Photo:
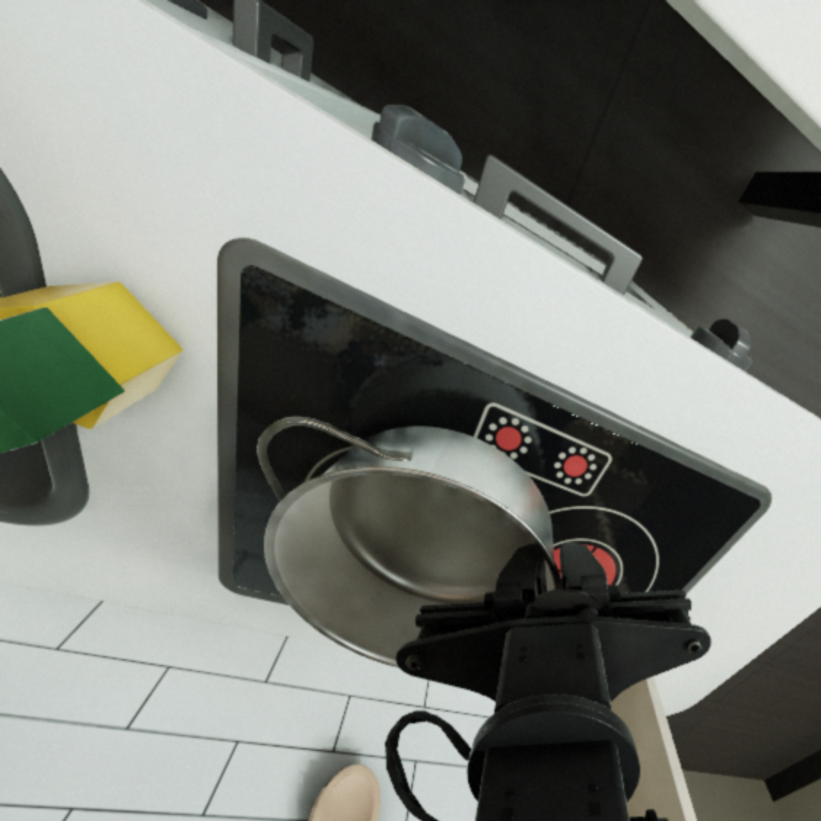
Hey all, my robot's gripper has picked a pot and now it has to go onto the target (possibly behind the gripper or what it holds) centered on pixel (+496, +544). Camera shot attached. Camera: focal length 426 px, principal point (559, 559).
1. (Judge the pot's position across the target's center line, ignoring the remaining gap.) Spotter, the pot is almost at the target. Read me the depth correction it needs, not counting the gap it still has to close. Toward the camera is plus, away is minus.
-24.3 mm
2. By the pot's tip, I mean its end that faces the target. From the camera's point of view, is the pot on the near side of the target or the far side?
The near side.
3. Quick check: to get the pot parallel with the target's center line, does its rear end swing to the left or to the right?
right
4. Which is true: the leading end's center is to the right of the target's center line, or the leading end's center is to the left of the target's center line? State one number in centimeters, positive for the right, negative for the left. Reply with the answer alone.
-2.74
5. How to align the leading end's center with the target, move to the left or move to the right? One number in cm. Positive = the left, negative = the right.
-2.74
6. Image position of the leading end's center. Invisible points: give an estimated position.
(447, 520)
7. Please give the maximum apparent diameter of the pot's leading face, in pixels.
200 px
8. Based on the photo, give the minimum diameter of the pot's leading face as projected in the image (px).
148 px
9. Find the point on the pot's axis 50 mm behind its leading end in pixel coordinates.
(420, 592)
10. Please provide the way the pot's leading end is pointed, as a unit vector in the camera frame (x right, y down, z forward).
[0.03, -0.67, 0.74]
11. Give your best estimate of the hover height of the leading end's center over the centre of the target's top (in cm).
1.37 cm
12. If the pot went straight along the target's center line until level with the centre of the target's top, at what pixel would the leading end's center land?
(449, 505)
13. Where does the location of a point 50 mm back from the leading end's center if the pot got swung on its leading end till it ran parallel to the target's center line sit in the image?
(435, 592)
